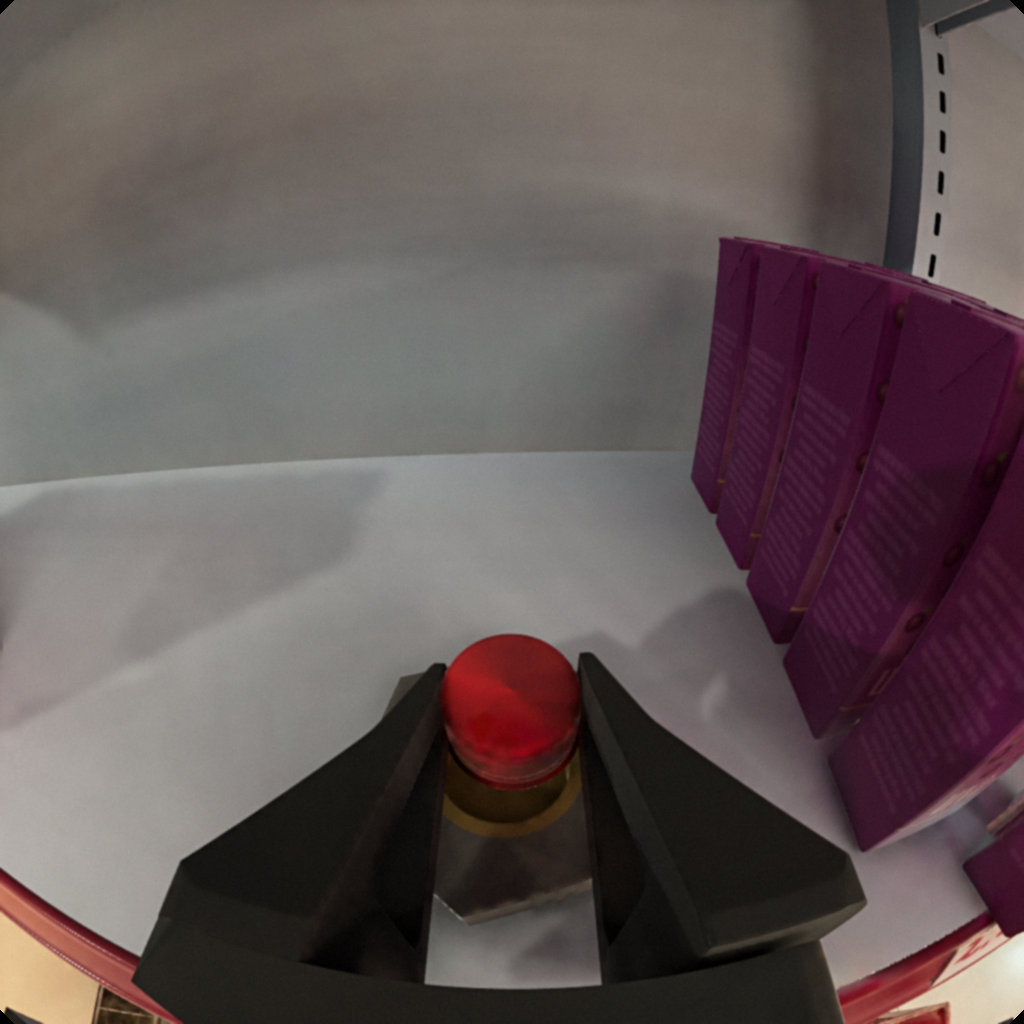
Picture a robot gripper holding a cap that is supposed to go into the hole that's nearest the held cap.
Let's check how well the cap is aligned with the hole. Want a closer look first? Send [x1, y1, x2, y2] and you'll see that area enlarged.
[380, 660, 660, 940]
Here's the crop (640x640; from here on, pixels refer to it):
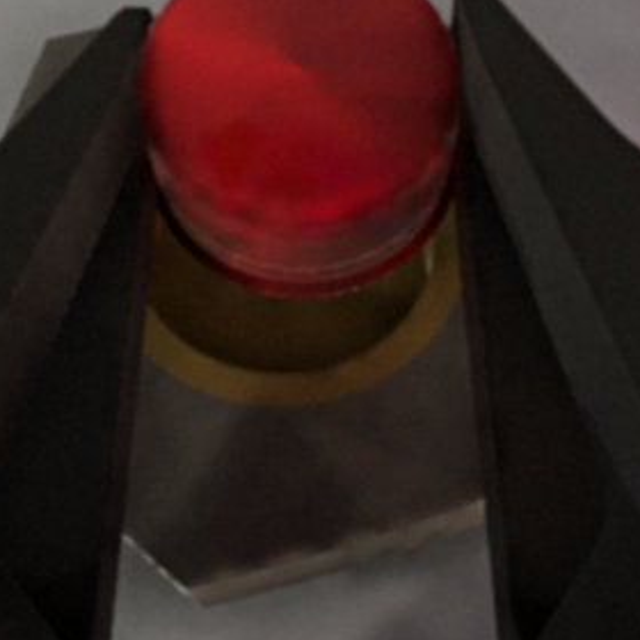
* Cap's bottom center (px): (303, 153)
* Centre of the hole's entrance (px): (282, 236)
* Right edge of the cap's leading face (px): (457, 138)
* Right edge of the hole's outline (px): (432, 222)
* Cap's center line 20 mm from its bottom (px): (299, 74)
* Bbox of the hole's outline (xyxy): [133, 113, 433, 373]
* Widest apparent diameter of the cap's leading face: 310 px
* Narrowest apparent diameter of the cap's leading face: 278 px
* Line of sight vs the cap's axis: 22°
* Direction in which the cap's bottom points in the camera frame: [0.02, 0.73, 0.69]
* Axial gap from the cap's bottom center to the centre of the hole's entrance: 20 mm
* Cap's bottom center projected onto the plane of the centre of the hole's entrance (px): (308, 235)
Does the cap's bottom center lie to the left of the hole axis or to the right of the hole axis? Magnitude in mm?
Right, 3 mm
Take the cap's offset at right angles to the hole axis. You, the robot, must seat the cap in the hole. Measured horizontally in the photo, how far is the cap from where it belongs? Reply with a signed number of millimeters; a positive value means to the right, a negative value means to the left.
+3 mm
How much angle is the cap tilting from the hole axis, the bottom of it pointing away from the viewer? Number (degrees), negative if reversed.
9
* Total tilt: 9°
